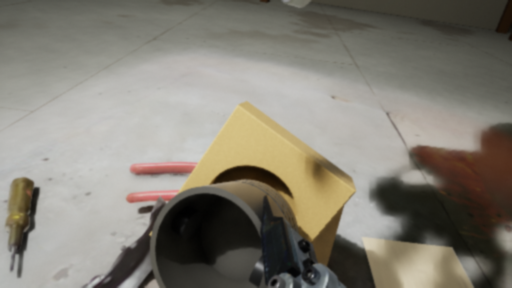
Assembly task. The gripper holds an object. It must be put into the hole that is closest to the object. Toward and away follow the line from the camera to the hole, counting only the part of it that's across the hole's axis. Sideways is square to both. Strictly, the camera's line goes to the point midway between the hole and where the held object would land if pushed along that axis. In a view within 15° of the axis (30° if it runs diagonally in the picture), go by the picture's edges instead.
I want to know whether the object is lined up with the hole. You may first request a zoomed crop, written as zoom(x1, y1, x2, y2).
zoom(190, 108, 370, 288)
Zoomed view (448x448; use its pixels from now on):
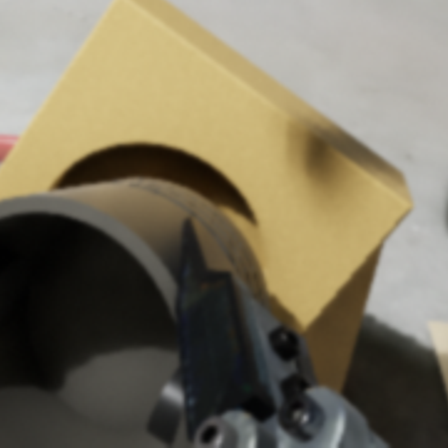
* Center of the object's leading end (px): (144, 308)
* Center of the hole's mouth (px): (145, 257)
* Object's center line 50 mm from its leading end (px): (40, 365)
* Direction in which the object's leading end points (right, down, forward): [0.35, 0.03, 0.94]
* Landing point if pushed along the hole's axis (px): (163, 265)

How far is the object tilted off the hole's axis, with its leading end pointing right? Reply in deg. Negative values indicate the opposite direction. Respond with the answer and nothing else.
15

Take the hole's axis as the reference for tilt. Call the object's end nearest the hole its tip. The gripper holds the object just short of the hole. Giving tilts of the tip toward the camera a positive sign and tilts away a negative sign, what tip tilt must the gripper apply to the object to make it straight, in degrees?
+7°
